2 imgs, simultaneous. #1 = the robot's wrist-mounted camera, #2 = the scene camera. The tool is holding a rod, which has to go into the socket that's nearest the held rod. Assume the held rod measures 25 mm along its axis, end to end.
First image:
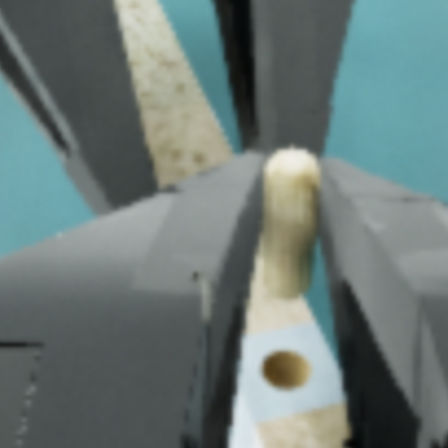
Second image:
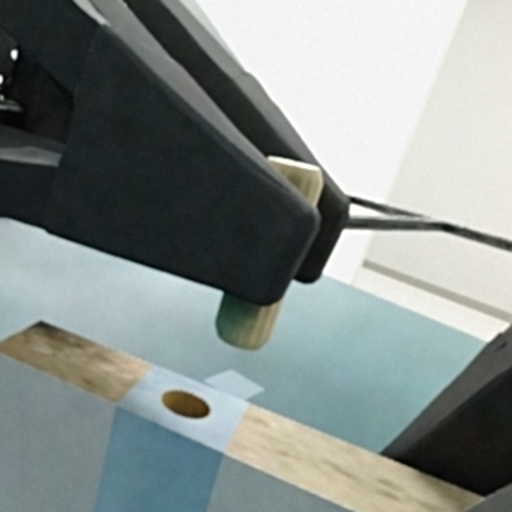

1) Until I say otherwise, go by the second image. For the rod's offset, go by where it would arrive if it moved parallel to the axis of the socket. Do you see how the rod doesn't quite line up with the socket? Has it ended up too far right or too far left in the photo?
It's ended up too far right.

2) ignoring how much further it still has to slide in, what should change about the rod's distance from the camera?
make it farther

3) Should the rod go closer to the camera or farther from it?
Farther
